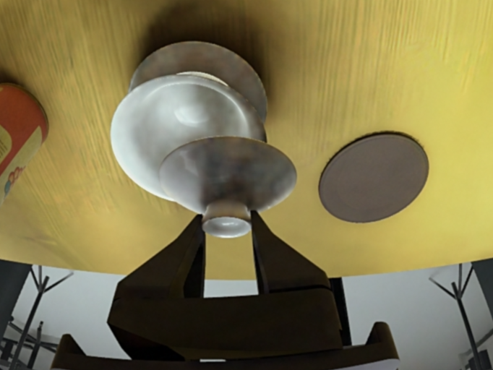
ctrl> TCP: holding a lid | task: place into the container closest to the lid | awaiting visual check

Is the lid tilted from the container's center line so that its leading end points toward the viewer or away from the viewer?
toward
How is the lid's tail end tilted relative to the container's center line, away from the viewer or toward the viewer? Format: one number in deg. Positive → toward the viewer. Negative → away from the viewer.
-14
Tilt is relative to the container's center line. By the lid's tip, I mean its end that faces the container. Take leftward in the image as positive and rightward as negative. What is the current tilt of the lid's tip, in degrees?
4°
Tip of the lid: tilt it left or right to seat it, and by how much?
Right by 4°
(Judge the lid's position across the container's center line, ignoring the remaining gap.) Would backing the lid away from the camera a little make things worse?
Yes
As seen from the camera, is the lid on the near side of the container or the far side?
far
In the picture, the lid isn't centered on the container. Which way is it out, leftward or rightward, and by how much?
Rightward, 24.3 mm
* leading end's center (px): (227, 179)
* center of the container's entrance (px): (187, 147)
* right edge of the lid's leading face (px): (293, 185)
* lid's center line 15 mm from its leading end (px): (227, 204)
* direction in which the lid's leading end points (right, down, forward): [0.04, -0.78, 0.62]
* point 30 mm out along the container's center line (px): (178, 184)
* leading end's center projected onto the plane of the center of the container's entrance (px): (228, 166)
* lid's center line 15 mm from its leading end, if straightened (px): (226, 199)
